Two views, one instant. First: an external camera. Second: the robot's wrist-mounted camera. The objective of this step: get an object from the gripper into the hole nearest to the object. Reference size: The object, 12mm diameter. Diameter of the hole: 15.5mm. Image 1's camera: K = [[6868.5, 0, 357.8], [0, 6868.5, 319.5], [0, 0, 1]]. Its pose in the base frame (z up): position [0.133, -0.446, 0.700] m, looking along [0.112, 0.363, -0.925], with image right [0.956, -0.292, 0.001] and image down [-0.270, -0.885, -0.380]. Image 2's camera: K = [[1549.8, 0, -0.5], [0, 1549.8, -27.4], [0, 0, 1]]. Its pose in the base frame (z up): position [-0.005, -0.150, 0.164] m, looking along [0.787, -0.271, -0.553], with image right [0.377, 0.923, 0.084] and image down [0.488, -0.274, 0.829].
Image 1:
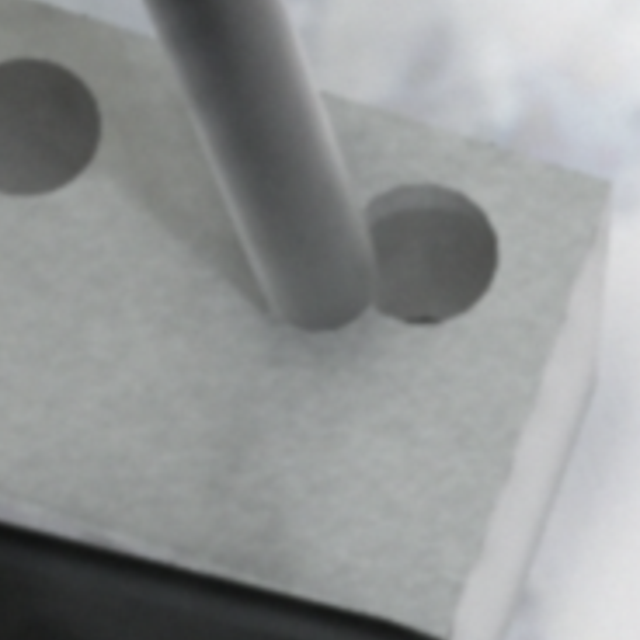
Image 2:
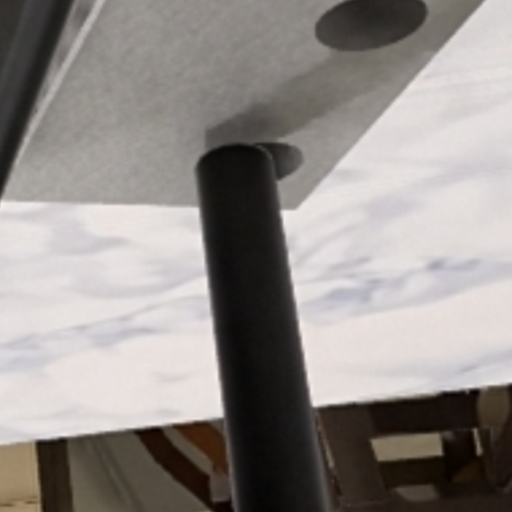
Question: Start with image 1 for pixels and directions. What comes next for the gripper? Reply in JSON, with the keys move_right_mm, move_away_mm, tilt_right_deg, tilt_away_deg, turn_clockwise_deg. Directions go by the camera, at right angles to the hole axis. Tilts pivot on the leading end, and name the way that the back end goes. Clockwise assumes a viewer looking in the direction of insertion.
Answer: {"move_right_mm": 10.2, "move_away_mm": 4.6, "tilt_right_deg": 7, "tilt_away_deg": 3, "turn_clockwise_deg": 0}
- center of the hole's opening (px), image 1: (421, 253)
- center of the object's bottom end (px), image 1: (321, 278)
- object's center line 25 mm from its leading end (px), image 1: (288, 193)
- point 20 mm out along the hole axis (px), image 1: (423, 174)
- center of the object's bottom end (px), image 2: (233, 163)
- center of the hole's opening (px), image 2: (255, 165)
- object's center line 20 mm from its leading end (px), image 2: (249, 280)
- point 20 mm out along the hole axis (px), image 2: (277, 283)
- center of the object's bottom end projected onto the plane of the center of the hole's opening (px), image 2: (228, 139)
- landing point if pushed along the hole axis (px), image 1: (321, 294)
